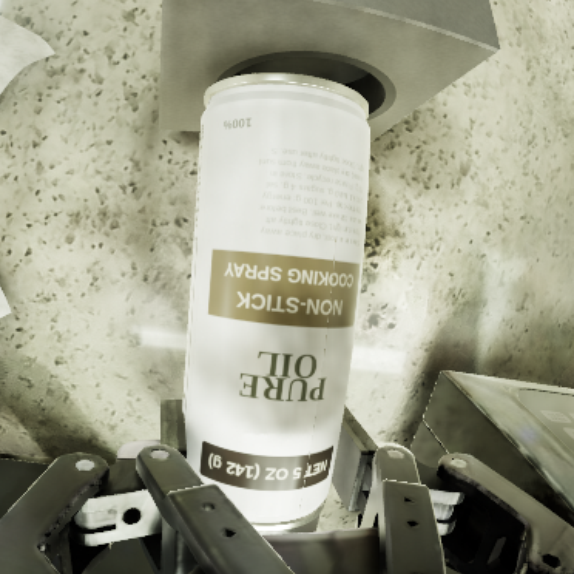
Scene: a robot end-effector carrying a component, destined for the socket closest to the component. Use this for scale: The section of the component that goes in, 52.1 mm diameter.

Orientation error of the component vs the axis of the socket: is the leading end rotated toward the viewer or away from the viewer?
Toward

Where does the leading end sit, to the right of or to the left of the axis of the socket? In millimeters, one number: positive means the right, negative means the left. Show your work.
Leading end at (286,101), socket at (305,96)
Gap along the axis ≈ 5.6 mm
Pushed straight in, it lands at (286,86)
Its miss has a component of 18.5 px to the left
Scale that way ≈ 3.11 px/mm
Offset = 18.5 / 3.11 = 5.9 mm
So: -5.9

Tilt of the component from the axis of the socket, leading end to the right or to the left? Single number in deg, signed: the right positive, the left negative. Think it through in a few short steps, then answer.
Leading end at (286,101)
50 mm back along its center line: (277,258)
If it were straight, that would be at (286,258)
The difference has a component of 9.2 px to the left
At about 3.32 px/mm, that's 9.2 / 3.32 = 2.8 mm
Its back end leans asin(2.8 / 50) = 3° that way, so its leading end points to the right
So: +3

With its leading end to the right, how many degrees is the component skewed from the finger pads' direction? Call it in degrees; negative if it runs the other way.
+1

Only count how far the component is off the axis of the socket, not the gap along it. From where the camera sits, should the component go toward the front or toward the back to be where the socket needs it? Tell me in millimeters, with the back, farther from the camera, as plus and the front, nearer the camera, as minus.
+7.0 mm

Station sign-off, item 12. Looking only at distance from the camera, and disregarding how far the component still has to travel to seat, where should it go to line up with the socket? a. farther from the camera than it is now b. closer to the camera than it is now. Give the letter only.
a
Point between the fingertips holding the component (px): (251,423)
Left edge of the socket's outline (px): (225,96)
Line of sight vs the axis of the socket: 64 deg
